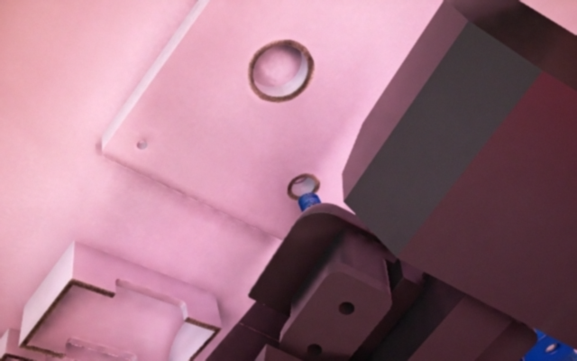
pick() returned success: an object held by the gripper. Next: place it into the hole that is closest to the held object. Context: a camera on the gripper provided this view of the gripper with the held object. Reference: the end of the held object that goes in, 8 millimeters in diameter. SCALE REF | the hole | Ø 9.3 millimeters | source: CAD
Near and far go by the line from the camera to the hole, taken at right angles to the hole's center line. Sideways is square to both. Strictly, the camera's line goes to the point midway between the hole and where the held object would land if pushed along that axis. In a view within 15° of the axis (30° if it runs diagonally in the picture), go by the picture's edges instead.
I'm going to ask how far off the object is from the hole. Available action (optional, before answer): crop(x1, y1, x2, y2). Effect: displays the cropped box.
crop(260, 160, 360, 260)
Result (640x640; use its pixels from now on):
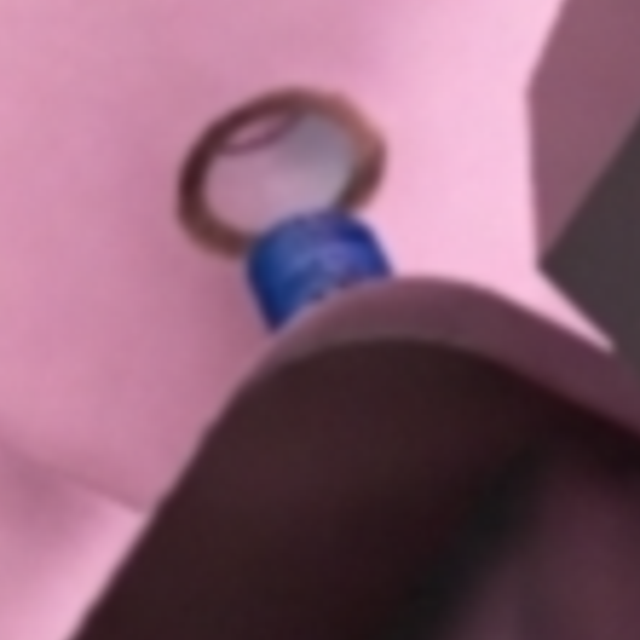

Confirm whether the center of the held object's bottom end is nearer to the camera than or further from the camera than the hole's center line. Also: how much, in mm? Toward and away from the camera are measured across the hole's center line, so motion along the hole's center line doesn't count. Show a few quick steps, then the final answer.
Leading end at (312, 260), hole at (281, 177)
Gap along the axis ≈ 3.8 mm
Pushed straight in, it lands at (294, 222)
Its miss has a component of 46.7 px further from the camera
Scale that way ≈ 12.75 px/mm
Offset = 46.7 / 12.75 = 3.7 mm
So: Further, 3.7 mm

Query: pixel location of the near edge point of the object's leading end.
(290, 213)

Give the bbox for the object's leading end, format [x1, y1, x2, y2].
[246, 205, 377, 314]

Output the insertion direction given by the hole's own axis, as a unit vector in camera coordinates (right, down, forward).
[-0.25, -0.57, 0.78]

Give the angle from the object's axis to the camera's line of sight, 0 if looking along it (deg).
41°

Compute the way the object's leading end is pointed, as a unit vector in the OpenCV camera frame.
[-0.24, -0.57, 0.78]

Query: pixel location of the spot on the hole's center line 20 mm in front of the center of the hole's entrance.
(380, 388)

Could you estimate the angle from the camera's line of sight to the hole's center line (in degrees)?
40°

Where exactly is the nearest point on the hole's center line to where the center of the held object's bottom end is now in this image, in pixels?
(298, 215)
